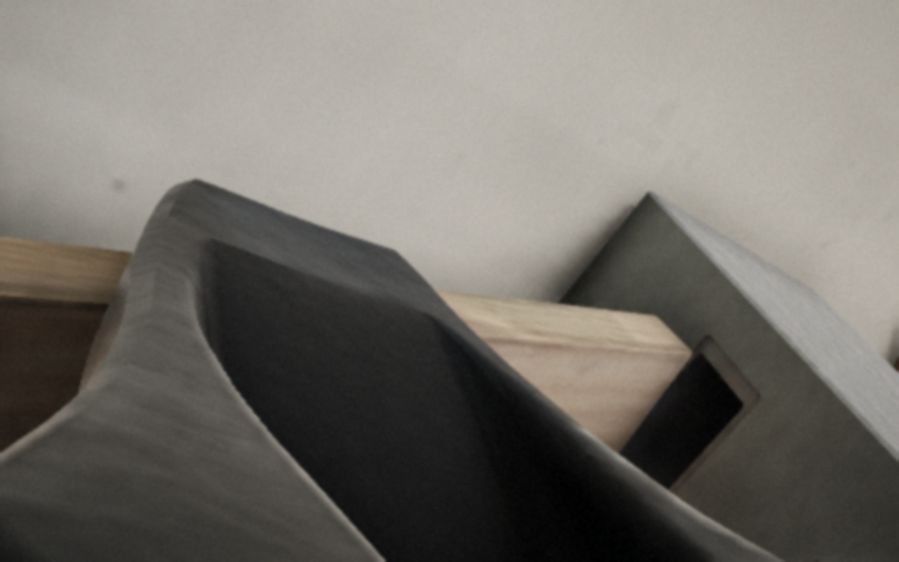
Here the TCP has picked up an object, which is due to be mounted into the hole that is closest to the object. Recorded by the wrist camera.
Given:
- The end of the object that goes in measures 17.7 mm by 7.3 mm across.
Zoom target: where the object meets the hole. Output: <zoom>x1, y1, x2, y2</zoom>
<zoom>389, 52, 899, 562</zoom>
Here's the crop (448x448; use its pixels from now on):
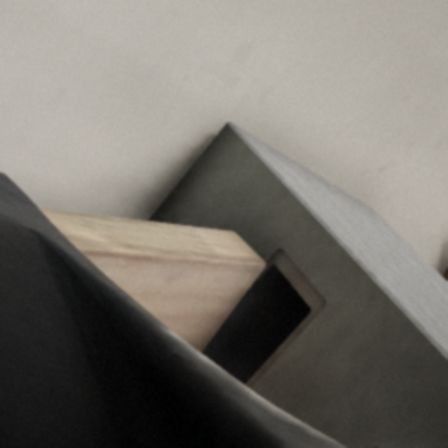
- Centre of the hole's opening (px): (242, 341)
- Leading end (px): (215, 296)
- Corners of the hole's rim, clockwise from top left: (273, 262), (312, 310), (211, 421), (180, 369)
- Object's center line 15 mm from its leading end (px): (145, 293)
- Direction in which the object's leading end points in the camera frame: [0.72, 0.09, 0.69]
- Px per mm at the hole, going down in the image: 7.5
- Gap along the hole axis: 2.0 mm
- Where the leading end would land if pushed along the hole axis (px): (225, 300)
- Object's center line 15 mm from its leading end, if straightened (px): (139, 261)
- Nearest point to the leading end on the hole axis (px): (232, 337)
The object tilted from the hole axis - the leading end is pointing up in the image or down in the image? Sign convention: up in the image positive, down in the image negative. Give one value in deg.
13
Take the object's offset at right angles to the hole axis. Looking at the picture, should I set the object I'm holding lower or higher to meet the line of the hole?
lower
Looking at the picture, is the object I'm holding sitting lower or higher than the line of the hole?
higher
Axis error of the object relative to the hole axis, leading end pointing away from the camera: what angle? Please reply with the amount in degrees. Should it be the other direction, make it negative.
12
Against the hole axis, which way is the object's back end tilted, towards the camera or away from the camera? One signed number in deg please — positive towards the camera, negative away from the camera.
12
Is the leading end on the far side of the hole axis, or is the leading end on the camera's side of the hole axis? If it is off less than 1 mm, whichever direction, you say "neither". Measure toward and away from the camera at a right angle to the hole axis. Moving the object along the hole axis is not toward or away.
Far side
